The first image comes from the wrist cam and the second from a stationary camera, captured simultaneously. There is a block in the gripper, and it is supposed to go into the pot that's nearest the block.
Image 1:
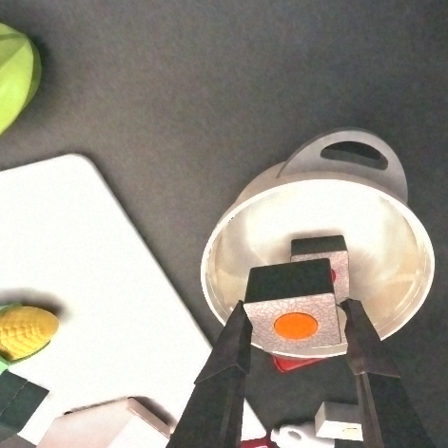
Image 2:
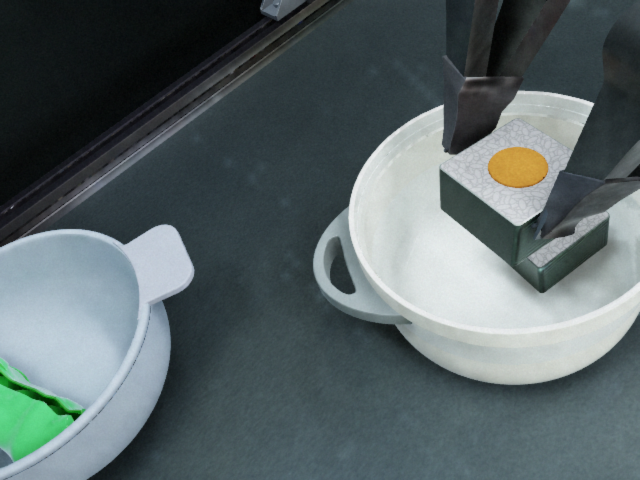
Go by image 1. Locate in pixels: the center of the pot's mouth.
[318, 287]

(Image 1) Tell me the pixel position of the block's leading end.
[296, 287]

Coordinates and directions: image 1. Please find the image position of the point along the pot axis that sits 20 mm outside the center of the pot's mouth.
[321, 319]

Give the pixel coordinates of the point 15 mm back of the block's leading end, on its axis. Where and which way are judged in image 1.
[296, 313]

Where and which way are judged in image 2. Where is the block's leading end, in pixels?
[513, 211]

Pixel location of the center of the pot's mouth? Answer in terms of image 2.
[502, 194]

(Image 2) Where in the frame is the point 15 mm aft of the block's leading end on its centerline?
[516, 181]

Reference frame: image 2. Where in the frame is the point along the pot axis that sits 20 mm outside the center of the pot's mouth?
[500, 155]

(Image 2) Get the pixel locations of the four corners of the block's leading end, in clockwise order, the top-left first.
[438, 208], [512, 161], [592, 214], [513, 270]

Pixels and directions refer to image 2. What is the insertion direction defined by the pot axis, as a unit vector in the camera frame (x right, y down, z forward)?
[0.25, 0.60, 0.76]

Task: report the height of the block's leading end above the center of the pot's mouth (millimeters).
3.3

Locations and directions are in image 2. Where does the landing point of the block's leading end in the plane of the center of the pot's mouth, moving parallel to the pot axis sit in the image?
[513, 217]

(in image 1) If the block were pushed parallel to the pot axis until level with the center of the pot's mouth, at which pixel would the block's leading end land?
[296, 283]

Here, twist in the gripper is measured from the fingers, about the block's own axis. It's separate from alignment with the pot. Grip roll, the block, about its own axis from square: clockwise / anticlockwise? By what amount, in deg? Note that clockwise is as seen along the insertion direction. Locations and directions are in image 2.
8° anticlockwise

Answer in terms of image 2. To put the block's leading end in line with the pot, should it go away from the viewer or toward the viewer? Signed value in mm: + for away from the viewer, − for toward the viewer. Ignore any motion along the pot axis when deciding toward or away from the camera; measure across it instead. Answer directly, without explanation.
11.2

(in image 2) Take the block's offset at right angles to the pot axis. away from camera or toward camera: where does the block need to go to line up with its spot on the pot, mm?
away from camera, 11.2 mm

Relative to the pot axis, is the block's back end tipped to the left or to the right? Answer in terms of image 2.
Right

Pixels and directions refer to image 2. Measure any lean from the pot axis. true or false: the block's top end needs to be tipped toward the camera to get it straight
true

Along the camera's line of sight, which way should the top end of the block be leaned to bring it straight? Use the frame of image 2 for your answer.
Toward the camera

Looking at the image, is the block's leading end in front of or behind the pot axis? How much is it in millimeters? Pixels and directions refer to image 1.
3.8 mm in front

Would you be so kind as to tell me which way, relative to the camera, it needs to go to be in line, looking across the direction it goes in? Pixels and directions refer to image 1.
Away from the camera

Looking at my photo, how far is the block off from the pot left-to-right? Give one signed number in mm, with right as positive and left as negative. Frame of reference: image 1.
-11.1 mm

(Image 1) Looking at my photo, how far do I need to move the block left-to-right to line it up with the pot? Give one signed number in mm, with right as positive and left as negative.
+11.1 mm
